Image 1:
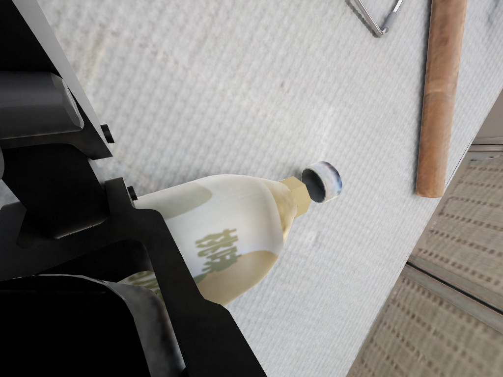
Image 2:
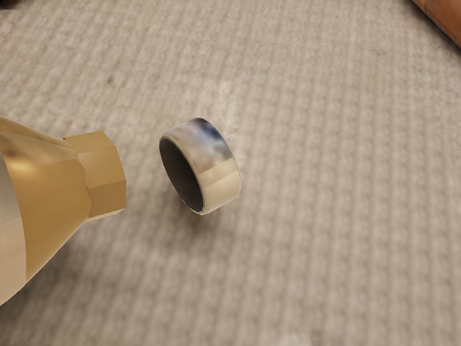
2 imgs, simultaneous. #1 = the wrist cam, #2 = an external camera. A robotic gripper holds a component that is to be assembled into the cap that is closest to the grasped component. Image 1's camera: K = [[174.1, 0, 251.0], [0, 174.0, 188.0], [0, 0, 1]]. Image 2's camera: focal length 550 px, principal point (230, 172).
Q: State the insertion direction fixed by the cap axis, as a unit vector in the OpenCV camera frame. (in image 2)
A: [0.82, -0.44, 0.37]
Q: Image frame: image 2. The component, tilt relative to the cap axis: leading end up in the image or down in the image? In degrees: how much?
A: Down, 12 degrees
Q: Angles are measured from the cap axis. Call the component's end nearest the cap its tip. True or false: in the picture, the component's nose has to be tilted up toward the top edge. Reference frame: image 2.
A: True
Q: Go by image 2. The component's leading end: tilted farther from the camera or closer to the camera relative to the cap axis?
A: Farther
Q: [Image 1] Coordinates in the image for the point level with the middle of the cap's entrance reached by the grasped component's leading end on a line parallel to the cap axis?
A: (322, 183)
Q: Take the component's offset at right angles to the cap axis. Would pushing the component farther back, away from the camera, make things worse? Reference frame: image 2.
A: No
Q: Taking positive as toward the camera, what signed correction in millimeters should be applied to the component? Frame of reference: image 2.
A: -10 mm
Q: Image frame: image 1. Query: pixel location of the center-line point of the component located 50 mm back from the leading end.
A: (238, 221)
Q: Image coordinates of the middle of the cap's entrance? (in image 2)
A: (180, 175)
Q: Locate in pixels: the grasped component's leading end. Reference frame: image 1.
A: (295, 194)
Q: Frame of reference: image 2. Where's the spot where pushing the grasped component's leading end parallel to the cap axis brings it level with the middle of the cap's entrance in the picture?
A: (172, 142)
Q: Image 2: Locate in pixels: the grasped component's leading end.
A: (109, 172)
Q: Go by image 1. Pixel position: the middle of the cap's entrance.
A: (312, 185)
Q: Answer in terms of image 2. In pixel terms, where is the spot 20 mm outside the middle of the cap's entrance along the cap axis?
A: (135, 199)
